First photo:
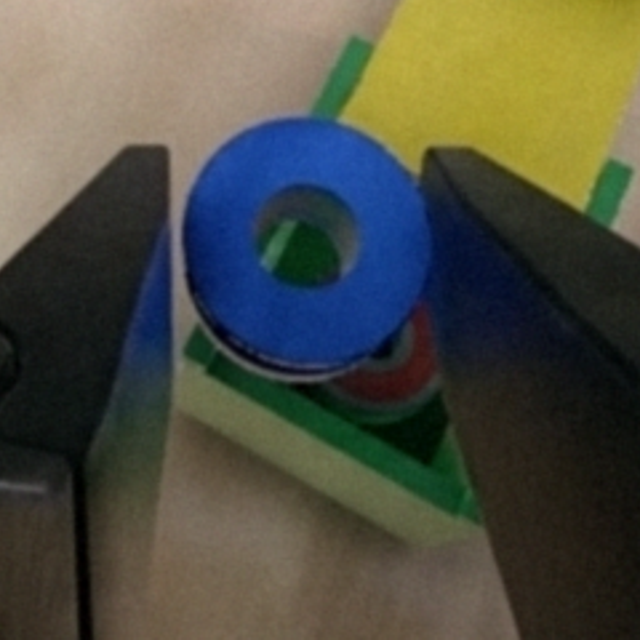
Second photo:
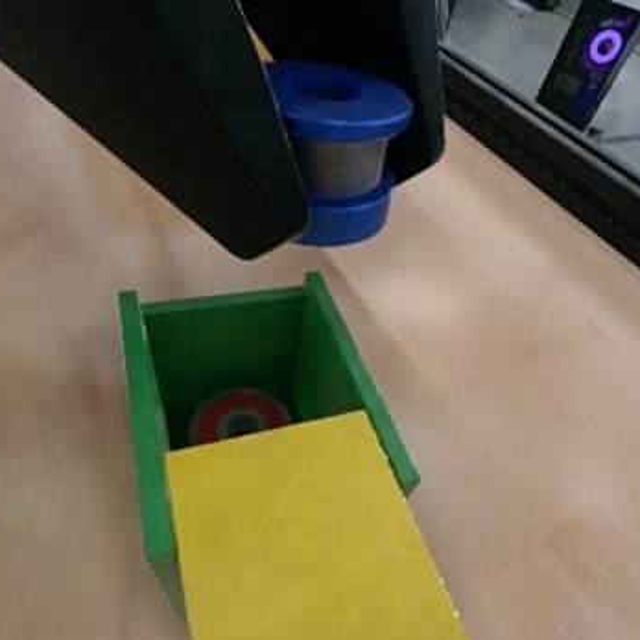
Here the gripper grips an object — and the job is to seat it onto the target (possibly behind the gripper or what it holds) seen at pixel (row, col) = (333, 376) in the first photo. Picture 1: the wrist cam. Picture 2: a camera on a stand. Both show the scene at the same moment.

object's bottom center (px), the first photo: (294, 266)
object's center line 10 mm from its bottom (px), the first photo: (302, 245)
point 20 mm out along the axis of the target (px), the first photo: (406, 293)
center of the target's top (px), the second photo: (242, 429)
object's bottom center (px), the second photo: (313, 206)
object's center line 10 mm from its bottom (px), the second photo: (320, 126)
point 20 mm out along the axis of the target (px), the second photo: (244, 359)
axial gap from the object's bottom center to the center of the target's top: 39.1 mm
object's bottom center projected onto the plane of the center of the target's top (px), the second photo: (287, 381)
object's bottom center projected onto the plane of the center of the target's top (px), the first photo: (262, 351)
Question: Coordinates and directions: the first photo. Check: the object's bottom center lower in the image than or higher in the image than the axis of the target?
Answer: lower
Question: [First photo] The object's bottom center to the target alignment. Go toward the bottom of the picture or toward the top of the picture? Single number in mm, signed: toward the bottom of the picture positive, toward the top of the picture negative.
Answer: -2.0
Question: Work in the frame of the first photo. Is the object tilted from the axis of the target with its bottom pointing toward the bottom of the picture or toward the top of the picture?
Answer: up
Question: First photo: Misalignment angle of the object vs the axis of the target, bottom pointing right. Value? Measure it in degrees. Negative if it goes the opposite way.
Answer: +2
